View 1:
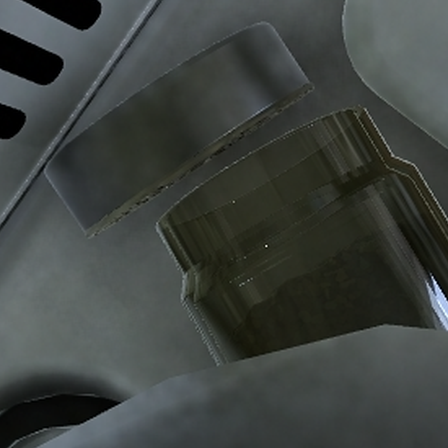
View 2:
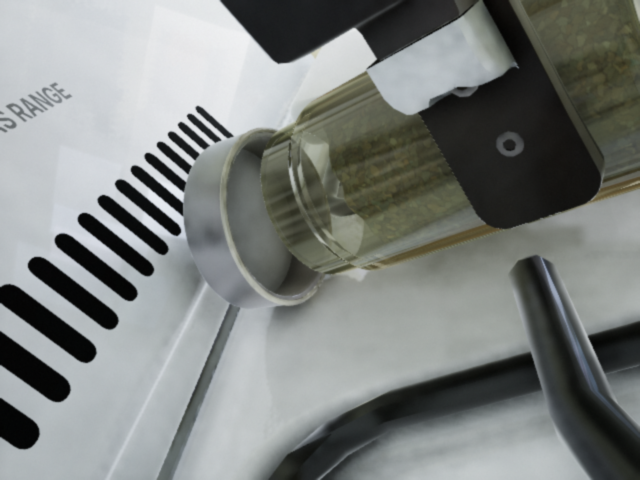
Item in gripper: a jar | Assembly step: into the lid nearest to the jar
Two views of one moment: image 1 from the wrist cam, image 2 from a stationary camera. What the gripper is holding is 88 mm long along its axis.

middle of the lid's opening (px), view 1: (200,162)
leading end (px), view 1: (260,167)
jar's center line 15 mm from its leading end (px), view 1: (305,244)
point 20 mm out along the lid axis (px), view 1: (267,260)
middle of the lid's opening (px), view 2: (282,215)
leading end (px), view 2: (317,199)
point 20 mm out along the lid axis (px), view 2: (350,200)
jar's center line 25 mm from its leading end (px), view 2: (395,165)
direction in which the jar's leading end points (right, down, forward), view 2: [-0.73, 0.28, 0.62]
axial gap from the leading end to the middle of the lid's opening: 6.4 mm
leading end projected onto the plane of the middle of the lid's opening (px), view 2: (297,203)
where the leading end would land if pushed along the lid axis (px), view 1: (239,136)
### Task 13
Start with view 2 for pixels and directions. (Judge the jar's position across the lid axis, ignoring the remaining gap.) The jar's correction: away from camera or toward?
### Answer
Toward the camera.
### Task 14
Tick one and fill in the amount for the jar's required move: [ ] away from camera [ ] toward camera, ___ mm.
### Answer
Toward camera, 7.5 mm
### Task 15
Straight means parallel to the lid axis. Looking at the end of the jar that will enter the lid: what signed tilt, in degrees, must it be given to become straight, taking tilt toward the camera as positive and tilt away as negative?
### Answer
6°
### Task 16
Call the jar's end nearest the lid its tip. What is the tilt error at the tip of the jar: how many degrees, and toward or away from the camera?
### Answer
6° away from the camera
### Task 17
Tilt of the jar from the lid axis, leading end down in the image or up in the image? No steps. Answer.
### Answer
down
